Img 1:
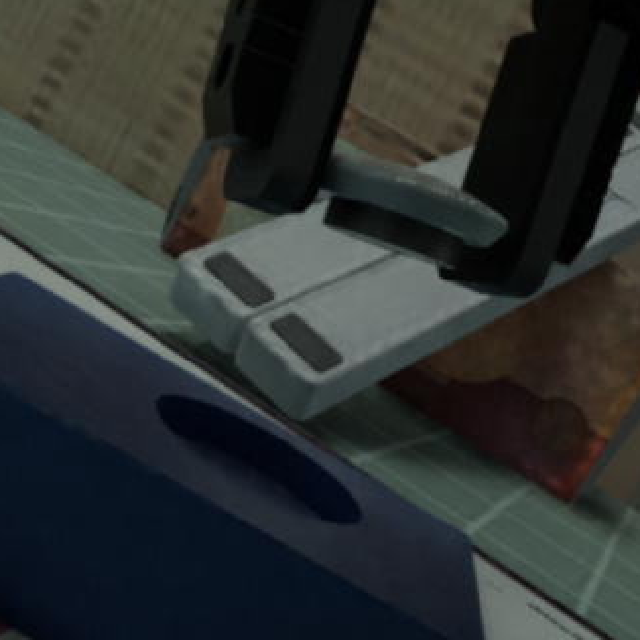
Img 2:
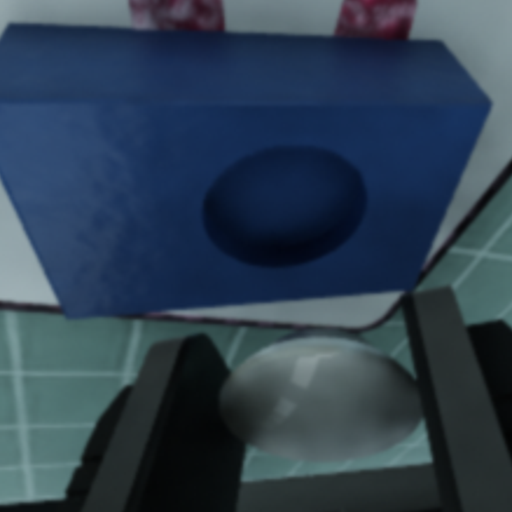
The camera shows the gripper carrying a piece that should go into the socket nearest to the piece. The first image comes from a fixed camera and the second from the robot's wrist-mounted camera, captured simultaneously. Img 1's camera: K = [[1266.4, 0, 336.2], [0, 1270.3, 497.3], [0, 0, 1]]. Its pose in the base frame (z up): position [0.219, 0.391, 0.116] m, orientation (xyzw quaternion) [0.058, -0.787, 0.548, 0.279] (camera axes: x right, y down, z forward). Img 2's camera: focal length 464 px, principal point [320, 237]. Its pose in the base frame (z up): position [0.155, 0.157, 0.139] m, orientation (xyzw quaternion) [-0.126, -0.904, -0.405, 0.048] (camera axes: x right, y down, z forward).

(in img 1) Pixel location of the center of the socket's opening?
[261, 458]

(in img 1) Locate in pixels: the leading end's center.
[388, 246]

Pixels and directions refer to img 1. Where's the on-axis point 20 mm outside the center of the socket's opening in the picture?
[331, 337]

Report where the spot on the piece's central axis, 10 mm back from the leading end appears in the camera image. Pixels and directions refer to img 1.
[411, 174]

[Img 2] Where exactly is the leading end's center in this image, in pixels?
[322, 368]

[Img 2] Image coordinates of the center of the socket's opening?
[287, 213]

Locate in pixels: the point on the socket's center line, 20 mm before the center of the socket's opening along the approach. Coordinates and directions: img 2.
[303, 291]

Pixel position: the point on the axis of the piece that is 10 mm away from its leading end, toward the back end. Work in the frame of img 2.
[321, 430]

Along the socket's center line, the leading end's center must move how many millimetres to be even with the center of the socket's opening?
34.8 mm

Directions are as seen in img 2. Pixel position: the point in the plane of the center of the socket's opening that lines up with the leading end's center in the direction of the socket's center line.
[289, 213]

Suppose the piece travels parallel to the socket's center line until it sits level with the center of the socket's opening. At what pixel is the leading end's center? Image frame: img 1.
[263, 459]

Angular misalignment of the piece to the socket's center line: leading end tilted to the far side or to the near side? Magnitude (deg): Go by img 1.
Near side, 6°

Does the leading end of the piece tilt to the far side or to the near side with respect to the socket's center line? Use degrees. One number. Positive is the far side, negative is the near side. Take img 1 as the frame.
-6

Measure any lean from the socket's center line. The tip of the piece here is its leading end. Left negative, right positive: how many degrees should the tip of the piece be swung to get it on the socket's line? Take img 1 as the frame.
-12°

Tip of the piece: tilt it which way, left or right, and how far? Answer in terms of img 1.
12° to the left

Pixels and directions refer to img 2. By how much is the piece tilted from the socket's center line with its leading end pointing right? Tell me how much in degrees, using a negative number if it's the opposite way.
+11
